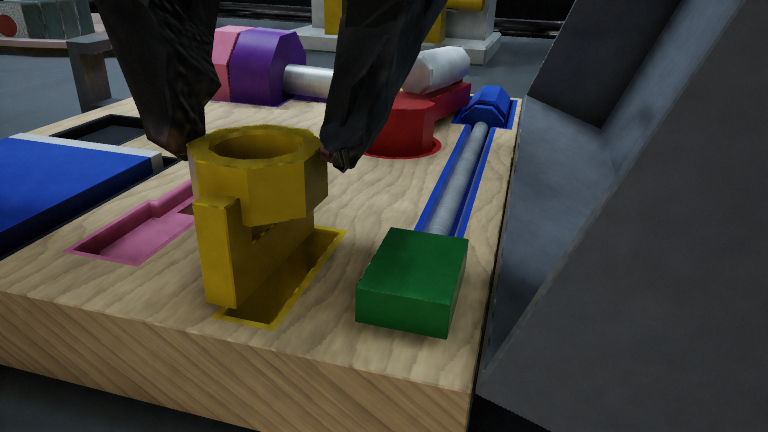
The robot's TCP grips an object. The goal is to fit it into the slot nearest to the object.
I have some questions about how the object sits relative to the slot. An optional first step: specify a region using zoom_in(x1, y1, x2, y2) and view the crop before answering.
zoom_in(100, 50, 360, 310)
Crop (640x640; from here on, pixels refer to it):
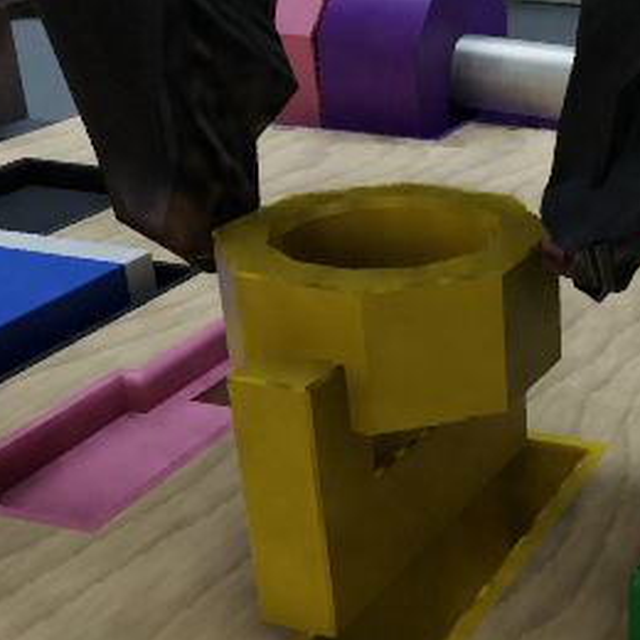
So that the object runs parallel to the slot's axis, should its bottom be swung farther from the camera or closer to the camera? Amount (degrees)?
0°
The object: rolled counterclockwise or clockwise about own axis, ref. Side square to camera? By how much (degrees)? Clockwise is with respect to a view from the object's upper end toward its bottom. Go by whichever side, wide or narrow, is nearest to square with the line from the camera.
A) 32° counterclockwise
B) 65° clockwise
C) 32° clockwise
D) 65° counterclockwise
C
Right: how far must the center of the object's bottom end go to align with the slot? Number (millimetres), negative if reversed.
+4.9
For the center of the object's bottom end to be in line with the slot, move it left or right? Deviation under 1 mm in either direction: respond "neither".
right
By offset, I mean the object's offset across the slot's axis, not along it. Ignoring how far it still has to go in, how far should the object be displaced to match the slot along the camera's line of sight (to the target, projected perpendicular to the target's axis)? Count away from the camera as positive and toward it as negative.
-2.1 mm
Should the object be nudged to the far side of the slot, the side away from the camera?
No
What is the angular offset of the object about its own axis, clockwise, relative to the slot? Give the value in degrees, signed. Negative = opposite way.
+3
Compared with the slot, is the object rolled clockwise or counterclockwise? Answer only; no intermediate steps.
clockwise
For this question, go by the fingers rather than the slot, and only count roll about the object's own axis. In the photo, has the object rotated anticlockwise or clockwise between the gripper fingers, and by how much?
It has rotated 9° clockwise between the fingers.
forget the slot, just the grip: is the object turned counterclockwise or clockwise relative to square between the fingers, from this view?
clockwise
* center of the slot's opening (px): x=465, y=536
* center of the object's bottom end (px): x=410, y=522
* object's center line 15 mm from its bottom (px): x=398, y=373
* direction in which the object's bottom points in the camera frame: [-0.03, 0.90, 0.44]
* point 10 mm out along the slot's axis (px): x=460, y=439
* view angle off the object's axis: 59°
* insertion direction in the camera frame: [-0.03, 0.90, 0.44]
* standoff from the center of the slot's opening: 0.7 mm
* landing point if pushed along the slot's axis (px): x=411, y=528
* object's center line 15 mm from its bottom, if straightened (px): x=399, y=373
